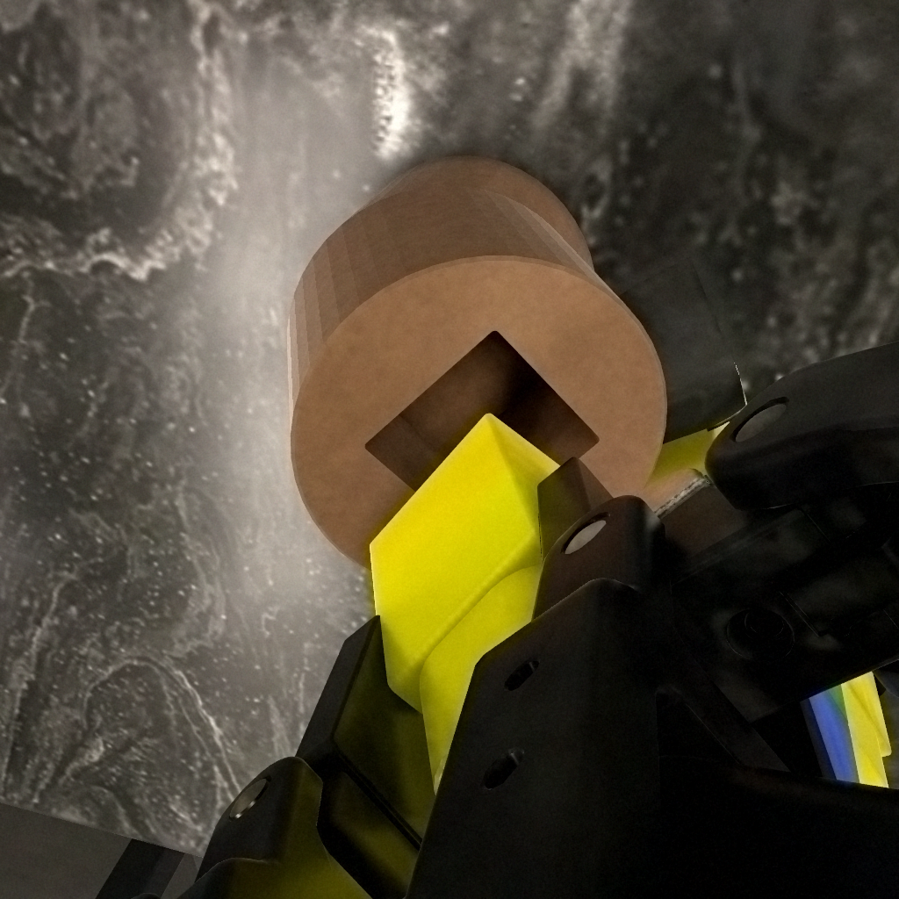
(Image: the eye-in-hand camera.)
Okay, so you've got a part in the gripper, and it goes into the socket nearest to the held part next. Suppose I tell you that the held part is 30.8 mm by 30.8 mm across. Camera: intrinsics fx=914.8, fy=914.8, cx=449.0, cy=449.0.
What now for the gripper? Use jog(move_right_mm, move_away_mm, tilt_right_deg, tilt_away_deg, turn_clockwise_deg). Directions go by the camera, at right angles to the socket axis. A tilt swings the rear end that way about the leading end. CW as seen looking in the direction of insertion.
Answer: jog(3.7, -4.7, 1, 5, 7)
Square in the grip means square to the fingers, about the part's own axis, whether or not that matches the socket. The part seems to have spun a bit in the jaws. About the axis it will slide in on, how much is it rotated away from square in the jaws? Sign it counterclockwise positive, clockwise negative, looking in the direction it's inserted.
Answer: 9.2°
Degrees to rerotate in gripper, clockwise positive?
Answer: +9.2°
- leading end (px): (495, 528)
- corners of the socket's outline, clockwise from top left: (362, 446), (495, 328), (601, 439), (475, 543)
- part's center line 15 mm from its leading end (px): (512, 576)
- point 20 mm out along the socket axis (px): (508, 501)
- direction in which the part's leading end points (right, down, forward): [-0.13, -0.42, 0.90]
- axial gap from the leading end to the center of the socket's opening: 19.4 mm
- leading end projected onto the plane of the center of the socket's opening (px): (474, 470)
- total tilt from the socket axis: 5.0°
